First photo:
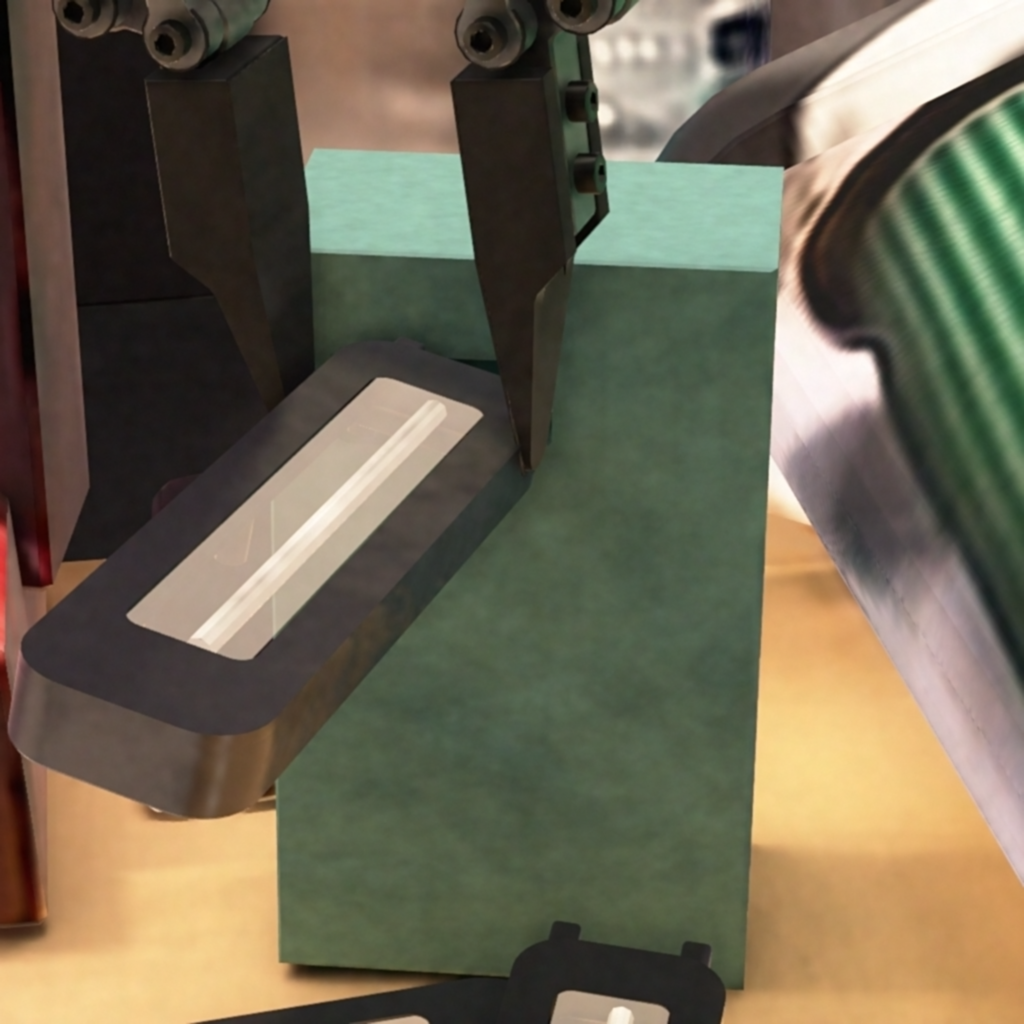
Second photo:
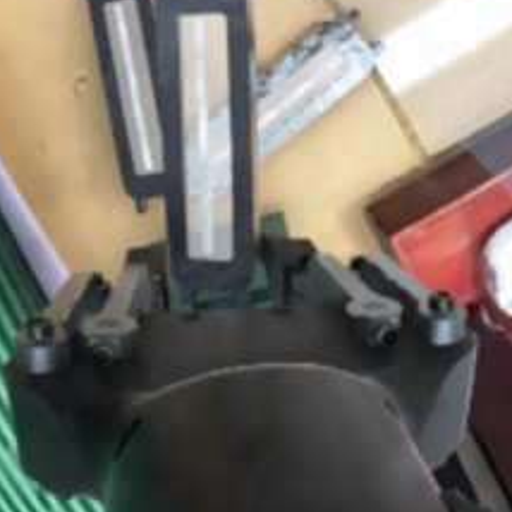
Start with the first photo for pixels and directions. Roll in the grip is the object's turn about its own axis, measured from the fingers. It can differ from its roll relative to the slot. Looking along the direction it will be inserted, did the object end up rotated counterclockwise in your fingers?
No
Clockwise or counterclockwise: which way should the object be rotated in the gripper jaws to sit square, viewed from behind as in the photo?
Counterclockwise
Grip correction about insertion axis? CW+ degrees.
-17.6°
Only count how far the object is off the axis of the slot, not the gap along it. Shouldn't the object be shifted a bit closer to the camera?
No
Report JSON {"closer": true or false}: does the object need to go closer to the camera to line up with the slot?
{"closer": false}
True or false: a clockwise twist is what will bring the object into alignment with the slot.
False
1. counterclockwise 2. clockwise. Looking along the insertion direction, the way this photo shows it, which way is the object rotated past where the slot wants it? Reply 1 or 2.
2
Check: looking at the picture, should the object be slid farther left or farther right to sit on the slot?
Farther left
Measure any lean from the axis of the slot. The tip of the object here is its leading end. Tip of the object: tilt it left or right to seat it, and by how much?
Left by 13.2°
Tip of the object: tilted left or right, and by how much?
Right by 13.2°
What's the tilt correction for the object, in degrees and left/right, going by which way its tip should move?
13.2° left
